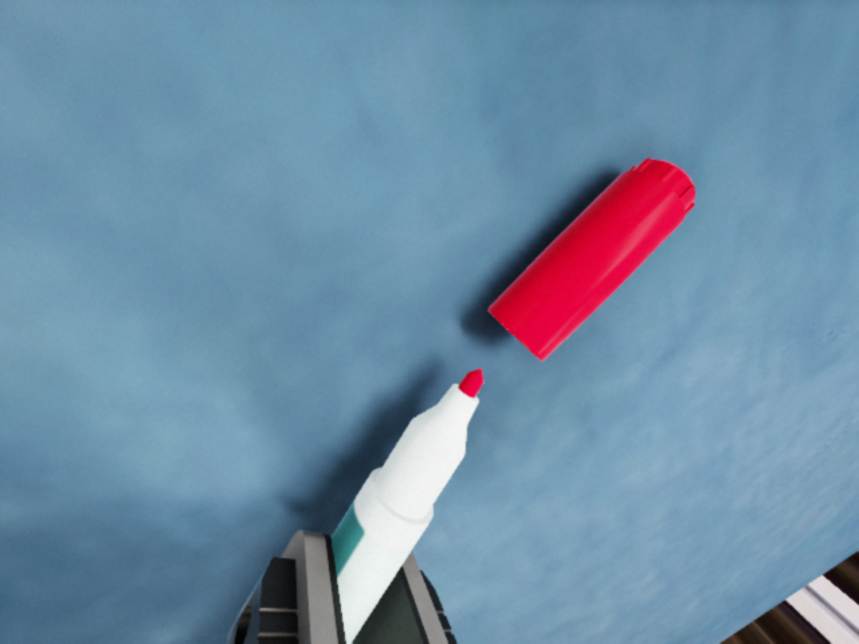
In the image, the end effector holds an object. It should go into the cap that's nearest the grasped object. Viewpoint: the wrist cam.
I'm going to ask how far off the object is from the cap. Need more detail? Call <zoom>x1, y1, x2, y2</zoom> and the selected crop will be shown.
<zoom>370, 270, 570, 470</zoom>
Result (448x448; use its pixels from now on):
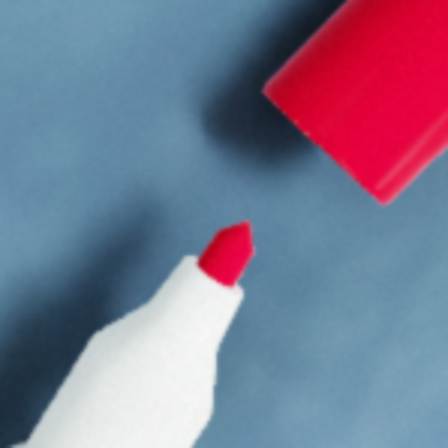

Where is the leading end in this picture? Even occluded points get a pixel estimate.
(249, 220)

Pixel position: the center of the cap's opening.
(321, 147)

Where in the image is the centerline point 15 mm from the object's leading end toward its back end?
(169, 345)

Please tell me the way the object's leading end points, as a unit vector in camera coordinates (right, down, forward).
[0.52, -0.85, -0.09]

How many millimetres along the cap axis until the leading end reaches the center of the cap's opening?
10.0 mm

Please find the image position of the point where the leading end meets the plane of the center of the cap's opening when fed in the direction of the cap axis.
(321, 147)

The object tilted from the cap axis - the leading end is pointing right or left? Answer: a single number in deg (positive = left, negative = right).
12

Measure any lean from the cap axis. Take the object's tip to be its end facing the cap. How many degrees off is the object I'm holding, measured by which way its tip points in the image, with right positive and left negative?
-12°
